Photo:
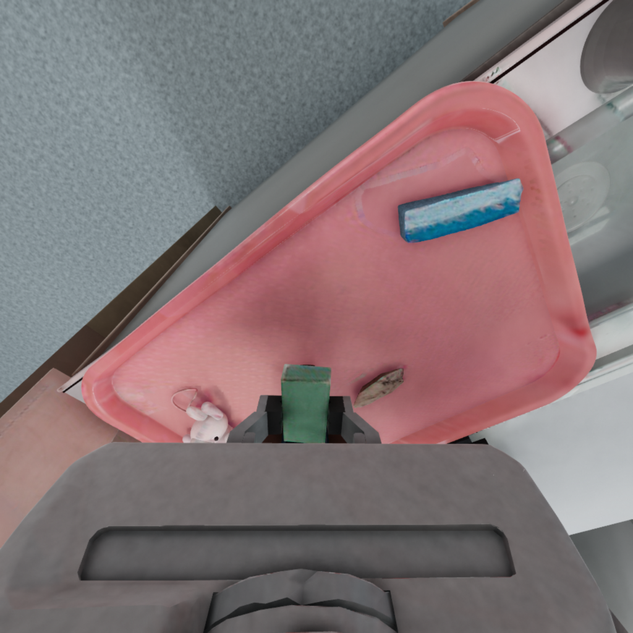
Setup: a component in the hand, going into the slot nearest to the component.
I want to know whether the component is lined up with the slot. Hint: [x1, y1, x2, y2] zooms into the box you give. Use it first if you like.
[260, 350, 380, 470]
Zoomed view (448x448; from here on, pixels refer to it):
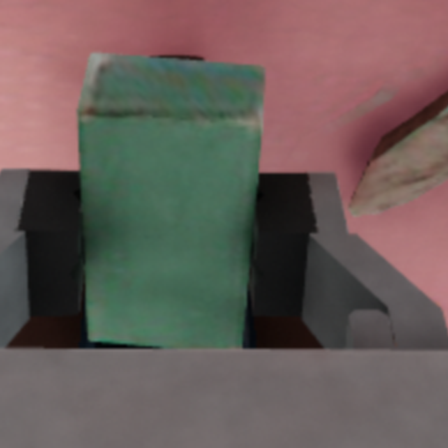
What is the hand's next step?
Roll the component 5° counterclockwise, as seen from its rear end. Then push it straight in.
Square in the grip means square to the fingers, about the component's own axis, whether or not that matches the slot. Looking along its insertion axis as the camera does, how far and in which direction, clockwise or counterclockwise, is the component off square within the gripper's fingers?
It's 5° clockwise off square in the fingers.
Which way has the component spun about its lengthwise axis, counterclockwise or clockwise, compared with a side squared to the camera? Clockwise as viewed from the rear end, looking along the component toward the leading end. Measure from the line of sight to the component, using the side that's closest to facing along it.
Clockwise
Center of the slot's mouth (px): (168, 326)
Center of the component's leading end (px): (167, 317)
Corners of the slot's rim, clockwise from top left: (91, 291), (246, 291), (249, 363), (84, 362)
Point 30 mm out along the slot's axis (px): (168, 224)
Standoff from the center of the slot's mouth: 3.0 mm
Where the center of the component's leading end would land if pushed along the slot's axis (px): (167, 326)
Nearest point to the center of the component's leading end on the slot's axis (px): (168, 316)
